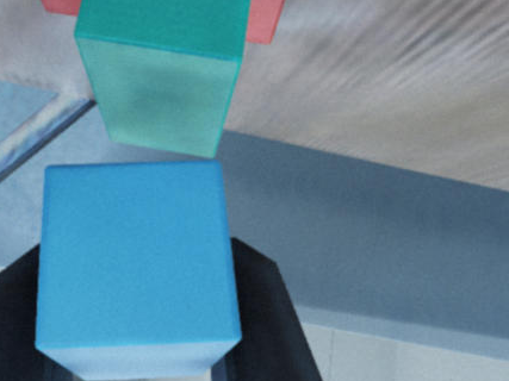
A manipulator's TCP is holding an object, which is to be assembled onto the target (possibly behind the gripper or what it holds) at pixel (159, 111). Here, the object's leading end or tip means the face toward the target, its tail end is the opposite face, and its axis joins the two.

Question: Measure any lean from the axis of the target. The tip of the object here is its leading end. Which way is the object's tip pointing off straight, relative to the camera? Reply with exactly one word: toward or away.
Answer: away
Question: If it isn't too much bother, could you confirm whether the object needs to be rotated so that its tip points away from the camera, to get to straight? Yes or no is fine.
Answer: No
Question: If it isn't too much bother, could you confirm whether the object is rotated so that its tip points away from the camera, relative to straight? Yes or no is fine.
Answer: Yes
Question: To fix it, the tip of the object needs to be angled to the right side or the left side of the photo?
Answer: It needs to be angled to the right side.
